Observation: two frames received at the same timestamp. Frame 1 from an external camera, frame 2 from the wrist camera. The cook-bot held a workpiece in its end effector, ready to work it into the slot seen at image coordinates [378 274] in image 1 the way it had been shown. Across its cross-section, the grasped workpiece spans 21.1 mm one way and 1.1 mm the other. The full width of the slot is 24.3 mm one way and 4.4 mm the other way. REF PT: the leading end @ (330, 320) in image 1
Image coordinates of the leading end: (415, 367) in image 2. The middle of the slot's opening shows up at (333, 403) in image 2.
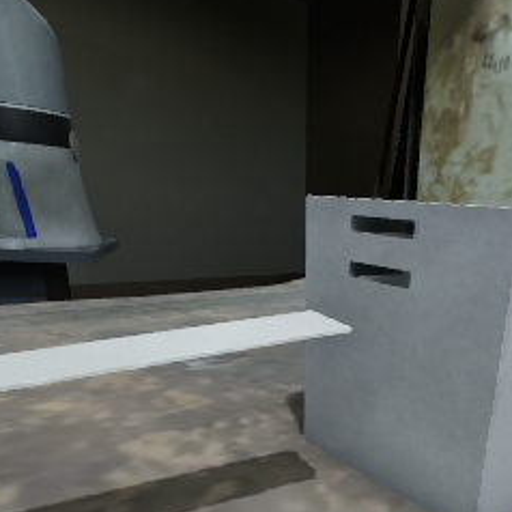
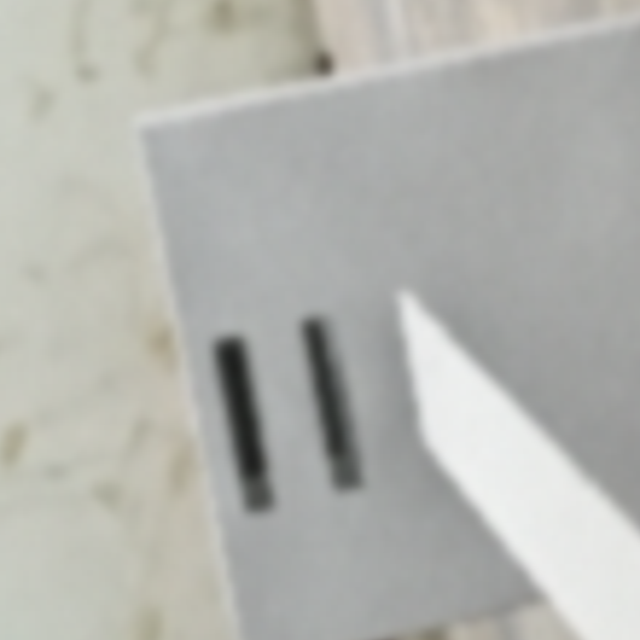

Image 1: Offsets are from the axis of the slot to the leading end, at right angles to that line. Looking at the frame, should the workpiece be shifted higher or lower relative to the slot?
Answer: Higher

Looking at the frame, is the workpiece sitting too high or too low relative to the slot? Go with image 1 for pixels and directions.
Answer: Too low

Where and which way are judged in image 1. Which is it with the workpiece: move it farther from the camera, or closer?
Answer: Move it farther from the camera, 3.9 mm.

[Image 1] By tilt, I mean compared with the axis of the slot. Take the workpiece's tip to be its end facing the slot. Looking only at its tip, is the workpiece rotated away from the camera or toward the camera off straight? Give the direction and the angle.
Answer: Toward the camera, 10.9°

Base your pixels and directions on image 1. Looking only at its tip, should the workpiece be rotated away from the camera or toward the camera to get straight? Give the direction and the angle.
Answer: Away from the camera, 10.9°
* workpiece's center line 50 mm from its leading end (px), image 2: (541, 508)
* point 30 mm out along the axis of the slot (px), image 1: (285, 278)
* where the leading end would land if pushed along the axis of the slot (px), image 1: (390, 313)
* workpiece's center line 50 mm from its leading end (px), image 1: (107, 356)
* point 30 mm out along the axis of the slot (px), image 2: (360, 443)
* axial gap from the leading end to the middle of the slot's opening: 21.0 mm

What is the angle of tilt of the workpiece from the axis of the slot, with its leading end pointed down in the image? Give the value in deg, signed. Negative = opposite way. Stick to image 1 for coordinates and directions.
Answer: -2.8
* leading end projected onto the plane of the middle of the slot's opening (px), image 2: (393, 344)
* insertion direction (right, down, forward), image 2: [-0.19, 0.05, 0.98]

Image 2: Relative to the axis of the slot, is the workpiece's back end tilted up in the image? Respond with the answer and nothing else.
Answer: no

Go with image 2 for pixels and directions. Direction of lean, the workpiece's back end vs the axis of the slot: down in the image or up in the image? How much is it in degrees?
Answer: down, 8.8 degrees
